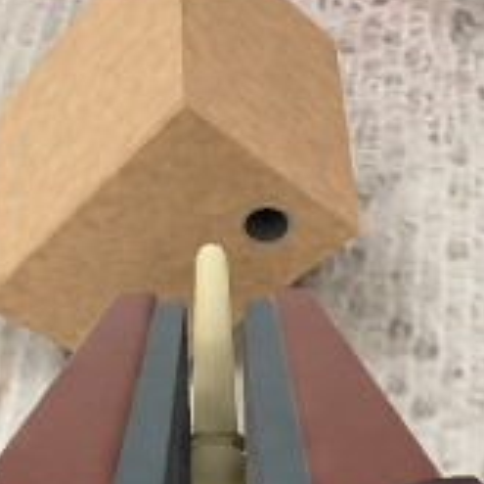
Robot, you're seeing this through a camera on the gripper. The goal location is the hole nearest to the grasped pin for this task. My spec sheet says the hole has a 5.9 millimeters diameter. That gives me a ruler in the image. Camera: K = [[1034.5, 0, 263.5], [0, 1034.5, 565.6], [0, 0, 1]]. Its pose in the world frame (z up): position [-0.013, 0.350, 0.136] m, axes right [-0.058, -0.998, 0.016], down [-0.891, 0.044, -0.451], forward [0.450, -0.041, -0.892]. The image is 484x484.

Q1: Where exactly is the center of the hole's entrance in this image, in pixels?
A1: (266, 225)

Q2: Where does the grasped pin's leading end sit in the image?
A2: (211, 250)

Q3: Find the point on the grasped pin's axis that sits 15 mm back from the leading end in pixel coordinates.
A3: (214, 372)

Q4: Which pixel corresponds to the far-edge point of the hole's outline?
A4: (267, 241)

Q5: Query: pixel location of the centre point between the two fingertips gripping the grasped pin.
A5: (216, 398)

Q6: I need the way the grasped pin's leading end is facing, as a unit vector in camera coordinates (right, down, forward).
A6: [-0.03, -0.97, 0.23]

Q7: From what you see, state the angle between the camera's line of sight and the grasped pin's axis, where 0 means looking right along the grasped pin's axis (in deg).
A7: 59

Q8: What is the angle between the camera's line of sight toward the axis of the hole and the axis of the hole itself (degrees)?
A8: 45

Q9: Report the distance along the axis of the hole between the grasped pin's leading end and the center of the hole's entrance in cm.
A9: 1.56 cm

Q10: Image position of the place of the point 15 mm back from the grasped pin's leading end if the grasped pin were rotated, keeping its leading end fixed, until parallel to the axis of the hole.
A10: (216, 355)

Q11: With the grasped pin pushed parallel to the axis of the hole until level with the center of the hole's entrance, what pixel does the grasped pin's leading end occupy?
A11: (206, 152)

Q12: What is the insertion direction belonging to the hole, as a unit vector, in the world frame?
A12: [1.00, 0.00, 0.00]

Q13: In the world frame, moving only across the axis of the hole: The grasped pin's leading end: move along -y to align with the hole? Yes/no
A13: yes

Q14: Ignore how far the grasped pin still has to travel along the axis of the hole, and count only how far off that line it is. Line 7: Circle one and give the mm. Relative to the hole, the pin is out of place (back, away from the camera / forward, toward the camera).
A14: Forward, toward the camera, 12.4 mm

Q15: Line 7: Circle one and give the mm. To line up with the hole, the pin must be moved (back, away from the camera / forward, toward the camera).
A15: Back, away from the camera, 12.4 mm

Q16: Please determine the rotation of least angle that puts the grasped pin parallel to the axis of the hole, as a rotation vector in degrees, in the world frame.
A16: [0, 13, 1]

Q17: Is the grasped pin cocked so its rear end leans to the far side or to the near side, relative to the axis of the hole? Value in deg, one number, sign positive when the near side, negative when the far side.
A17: -13

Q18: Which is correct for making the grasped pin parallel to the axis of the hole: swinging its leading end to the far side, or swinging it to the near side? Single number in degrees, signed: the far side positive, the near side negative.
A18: 13

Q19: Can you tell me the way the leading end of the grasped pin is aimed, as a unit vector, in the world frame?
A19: [0.97, -0.02, 0.23]

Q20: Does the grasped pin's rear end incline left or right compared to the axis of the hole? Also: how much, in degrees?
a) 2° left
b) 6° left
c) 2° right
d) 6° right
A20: a
